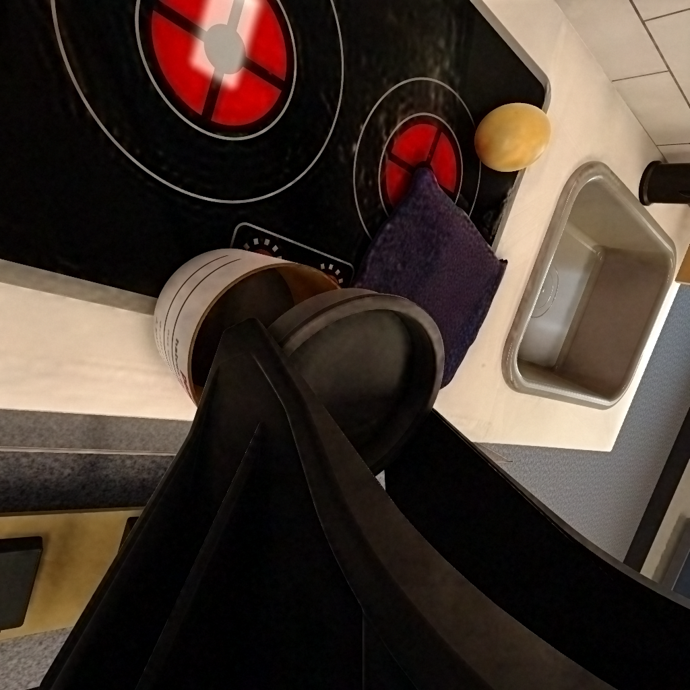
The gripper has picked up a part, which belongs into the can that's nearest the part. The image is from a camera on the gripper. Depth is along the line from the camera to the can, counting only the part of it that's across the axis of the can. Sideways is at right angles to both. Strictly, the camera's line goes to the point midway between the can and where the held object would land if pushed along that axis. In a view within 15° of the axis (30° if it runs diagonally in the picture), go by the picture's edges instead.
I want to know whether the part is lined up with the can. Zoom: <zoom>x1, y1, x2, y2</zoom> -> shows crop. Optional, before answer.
<zoom>160, 200, 550, 590</zoom>
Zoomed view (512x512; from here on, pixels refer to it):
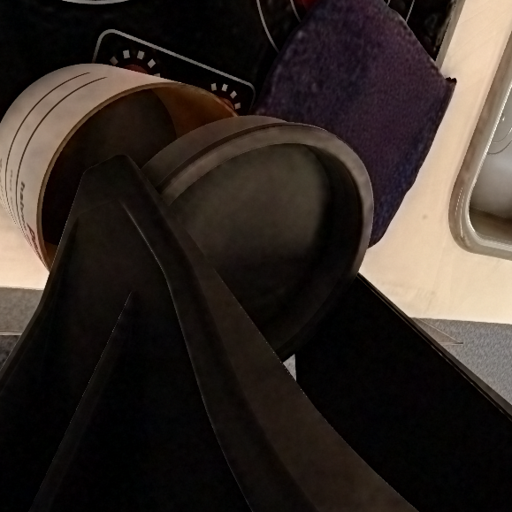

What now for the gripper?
Tilt the part's rear end 8.5° up in the image and 5.0° toward the camera, pivoting on its leading end. Shift the part 0.5 mm down in the image. Then push it straight in.
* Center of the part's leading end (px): (224, 243)
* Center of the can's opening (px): (161, 205)
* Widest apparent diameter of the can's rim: 240 px
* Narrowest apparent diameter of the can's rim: 201 px
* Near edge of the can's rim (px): (65, 143)
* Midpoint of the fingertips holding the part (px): (224, 213)
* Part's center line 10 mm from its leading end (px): (248, 267)
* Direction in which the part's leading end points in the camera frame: [-0.53, -0.44, 0.72]
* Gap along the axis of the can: 29.2 mm
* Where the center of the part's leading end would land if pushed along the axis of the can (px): (163, 204)
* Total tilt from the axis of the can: 9.9°
